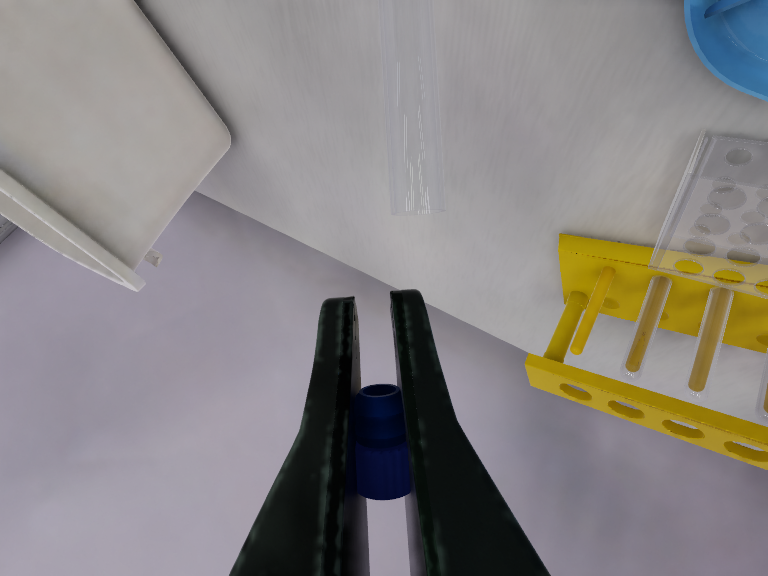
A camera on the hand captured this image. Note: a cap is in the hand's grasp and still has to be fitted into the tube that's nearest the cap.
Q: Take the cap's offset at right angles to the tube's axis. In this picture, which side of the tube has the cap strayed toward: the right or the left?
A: It has strayed toward the left.
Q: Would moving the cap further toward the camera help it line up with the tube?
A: No
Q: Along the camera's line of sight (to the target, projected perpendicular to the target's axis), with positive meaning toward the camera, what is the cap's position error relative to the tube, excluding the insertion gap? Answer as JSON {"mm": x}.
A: {"mm": 18}
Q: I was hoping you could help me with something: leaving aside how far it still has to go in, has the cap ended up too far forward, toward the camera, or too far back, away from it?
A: forward
